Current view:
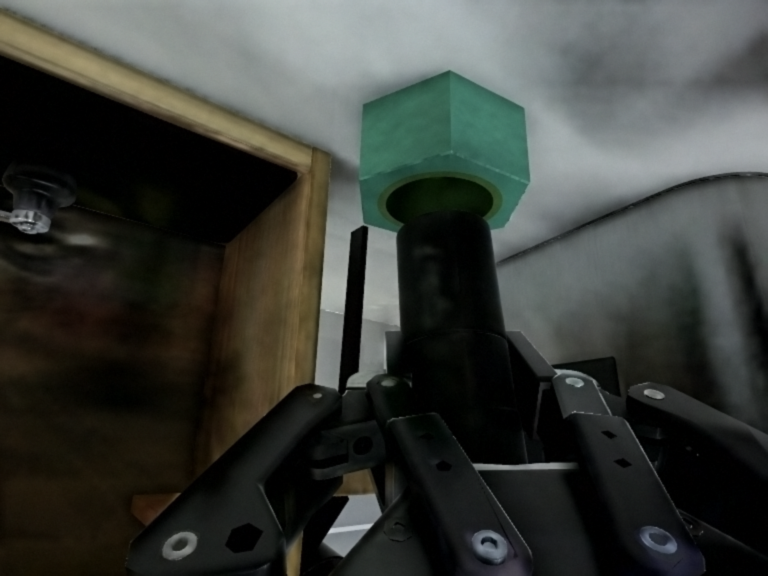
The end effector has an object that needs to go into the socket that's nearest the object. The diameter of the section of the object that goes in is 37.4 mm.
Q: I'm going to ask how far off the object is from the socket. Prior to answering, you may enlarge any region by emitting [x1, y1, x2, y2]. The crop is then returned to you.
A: [250, 60, 690, 500]
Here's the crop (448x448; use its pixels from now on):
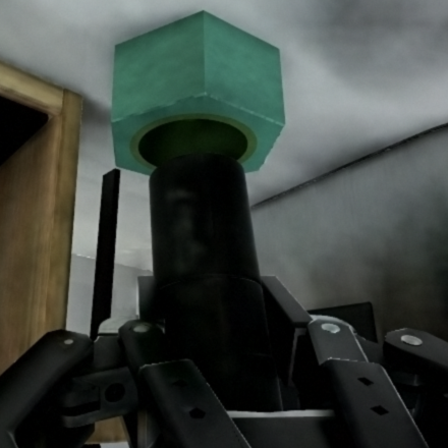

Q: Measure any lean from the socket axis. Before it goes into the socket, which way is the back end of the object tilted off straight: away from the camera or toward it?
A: The back end is tilted 6° toward the camera.

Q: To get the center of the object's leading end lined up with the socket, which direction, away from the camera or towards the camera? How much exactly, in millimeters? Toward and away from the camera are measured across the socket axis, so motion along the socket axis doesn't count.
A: 10.3 mm towards

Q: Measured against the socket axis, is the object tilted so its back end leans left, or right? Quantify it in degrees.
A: 4° right

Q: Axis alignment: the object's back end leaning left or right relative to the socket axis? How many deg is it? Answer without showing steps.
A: 4° right
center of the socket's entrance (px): [192, 148]
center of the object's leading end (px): [196, 178]
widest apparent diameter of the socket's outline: 110 px
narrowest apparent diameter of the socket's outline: 53 px
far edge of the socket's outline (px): [192, 172]
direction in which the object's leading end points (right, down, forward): [-0.03, -0.91, 0.41]
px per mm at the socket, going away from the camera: 1.3
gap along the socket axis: 7.7 mm
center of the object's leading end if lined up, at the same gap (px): [192, 167]
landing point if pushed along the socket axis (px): [195, 161]
